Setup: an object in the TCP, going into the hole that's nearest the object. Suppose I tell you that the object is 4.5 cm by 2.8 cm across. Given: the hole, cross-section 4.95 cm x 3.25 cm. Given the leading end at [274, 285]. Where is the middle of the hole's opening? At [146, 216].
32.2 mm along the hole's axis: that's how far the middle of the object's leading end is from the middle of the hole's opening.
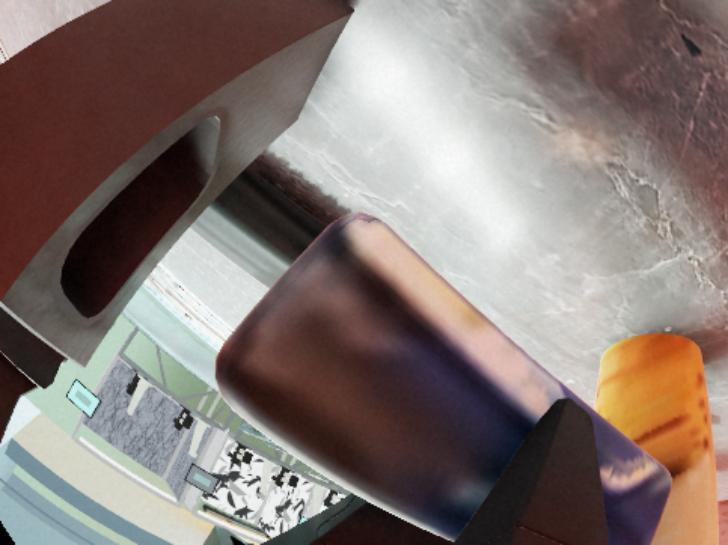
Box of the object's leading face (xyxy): [206, 201, 350, 361]
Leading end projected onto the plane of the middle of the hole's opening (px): [151, 185]

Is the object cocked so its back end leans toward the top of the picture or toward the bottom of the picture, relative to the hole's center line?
Down
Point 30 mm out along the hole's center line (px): [253, 302]

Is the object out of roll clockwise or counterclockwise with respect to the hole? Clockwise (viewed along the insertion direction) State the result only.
Counterclockwise
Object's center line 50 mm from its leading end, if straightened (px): [478, 406]

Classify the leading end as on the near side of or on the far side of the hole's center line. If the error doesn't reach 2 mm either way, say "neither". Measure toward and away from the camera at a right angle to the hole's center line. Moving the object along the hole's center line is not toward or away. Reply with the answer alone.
Near side

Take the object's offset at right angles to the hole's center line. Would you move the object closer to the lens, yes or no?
No
